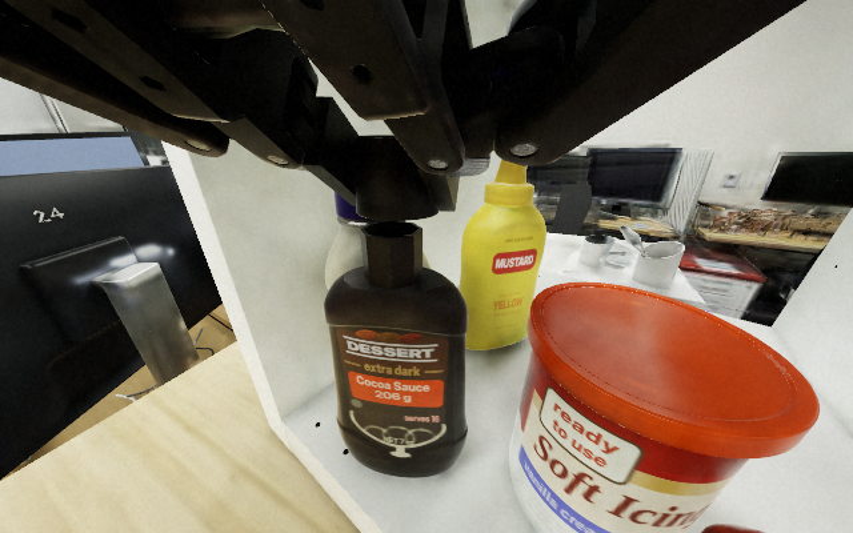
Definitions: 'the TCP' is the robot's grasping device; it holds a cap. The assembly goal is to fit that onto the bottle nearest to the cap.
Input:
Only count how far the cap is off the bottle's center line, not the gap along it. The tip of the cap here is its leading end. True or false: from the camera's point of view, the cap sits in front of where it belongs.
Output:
True
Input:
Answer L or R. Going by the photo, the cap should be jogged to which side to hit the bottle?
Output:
L
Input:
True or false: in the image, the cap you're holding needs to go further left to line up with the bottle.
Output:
True
